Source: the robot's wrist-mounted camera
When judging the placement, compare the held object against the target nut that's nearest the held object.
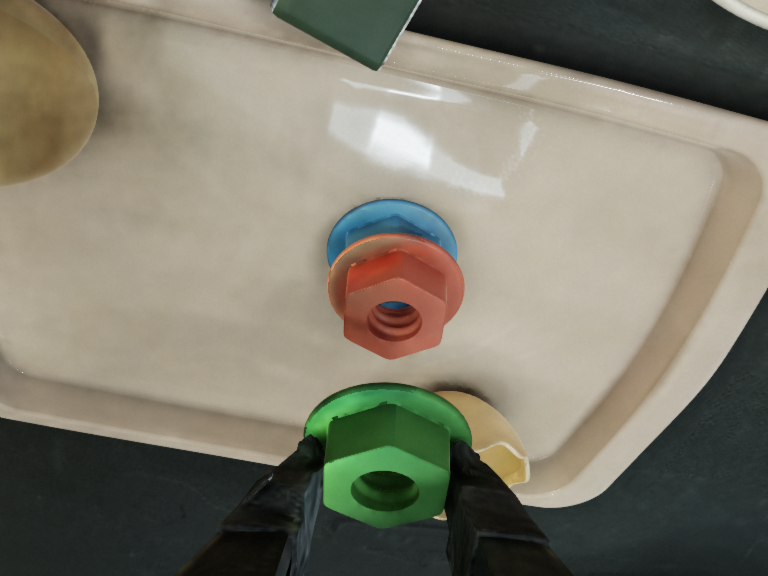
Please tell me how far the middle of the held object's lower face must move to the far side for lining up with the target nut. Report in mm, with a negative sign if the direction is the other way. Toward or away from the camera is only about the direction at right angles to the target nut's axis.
-2.1
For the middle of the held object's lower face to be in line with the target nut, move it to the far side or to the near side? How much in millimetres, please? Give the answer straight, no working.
2.1 mm to the near side
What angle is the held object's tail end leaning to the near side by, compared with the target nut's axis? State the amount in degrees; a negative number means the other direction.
1
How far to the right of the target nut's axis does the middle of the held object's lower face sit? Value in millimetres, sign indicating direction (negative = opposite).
-0.3
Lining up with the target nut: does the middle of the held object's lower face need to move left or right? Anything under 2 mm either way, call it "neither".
neither
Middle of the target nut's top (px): (394, 322)
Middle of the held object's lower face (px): (387, 437)
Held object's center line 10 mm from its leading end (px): (385, 477)
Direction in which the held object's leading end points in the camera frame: [0.04, -0.64, 0.77]
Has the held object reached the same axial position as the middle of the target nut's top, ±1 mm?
No
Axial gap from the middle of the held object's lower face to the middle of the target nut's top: 32.3 mm
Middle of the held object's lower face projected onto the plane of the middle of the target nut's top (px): (392, 328)
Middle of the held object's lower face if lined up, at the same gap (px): (389, 430)
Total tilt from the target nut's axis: 1°
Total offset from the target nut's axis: 2.1 mm
